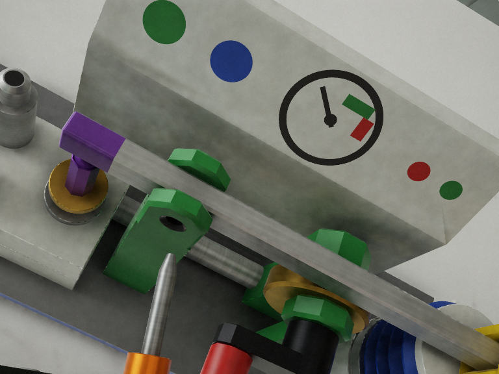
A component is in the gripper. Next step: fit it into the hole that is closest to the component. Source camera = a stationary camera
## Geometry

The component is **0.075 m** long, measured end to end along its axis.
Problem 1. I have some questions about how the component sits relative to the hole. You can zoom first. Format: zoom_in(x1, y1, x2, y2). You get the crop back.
zoom_in(60, 170, 260, 370)
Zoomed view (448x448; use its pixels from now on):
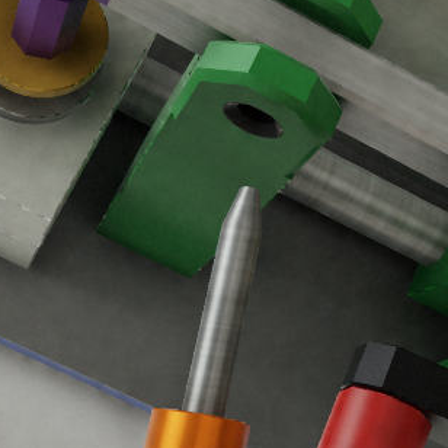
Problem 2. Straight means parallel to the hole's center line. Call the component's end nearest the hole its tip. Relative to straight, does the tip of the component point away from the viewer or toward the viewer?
toward
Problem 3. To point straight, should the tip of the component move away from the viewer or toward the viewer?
away
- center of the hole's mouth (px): x=253, y=120
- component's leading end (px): x=250, y=189
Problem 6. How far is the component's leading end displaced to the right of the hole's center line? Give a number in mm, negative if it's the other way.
4.3
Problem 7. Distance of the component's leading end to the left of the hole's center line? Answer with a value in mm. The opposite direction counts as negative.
-4.3
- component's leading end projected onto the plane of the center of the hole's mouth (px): x=287, y=112
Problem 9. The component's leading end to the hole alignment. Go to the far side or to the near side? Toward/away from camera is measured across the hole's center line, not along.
far side
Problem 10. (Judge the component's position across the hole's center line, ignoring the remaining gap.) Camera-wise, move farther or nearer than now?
Farther
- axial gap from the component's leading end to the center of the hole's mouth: 13.9 mm
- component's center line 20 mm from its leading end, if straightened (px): x=192, y=310
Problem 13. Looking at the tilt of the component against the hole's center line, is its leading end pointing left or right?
left
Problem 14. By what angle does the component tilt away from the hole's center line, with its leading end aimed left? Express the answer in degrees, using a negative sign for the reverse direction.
13
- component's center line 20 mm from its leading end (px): x=222, y=323
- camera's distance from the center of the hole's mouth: 20.2 cm
